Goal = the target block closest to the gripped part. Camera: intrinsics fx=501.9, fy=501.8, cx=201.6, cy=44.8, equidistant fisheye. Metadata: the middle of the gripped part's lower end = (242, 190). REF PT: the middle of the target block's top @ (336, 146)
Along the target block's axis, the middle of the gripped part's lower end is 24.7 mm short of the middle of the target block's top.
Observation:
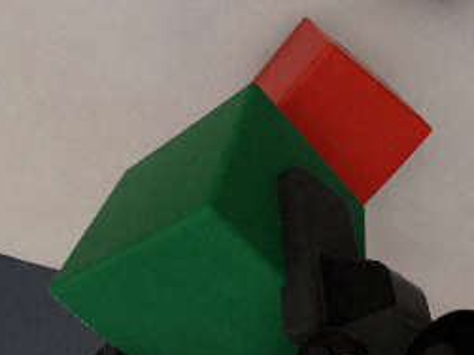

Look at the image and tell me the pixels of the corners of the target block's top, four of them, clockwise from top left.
(330, 41), (435, 130), (338, 233), (230, 159)

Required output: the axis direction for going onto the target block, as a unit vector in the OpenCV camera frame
[0.04, -0.23, 0.97]

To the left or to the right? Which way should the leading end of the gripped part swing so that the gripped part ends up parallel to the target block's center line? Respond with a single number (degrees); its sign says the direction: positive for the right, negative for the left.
-14

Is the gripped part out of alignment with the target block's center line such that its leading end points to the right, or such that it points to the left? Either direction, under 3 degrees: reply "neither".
right

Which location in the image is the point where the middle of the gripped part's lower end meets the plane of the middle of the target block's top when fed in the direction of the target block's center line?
(239, 152)

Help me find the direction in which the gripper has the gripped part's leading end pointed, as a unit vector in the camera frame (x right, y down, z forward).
[0.24, -0.35, 0.90]

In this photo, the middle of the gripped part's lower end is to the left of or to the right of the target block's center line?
left

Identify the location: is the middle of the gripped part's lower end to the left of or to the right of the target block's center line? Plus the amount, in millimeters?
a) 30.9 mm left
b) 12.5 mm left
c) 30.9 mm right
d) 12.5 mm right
a

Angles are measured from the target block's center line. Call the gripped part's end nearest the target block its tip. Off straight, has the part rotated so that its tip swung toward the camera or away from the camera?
Toward the camera

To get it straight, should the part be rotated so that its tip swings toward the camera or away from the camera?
Away from the camera

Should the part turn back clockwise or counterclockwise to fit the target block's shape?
counterclockwise
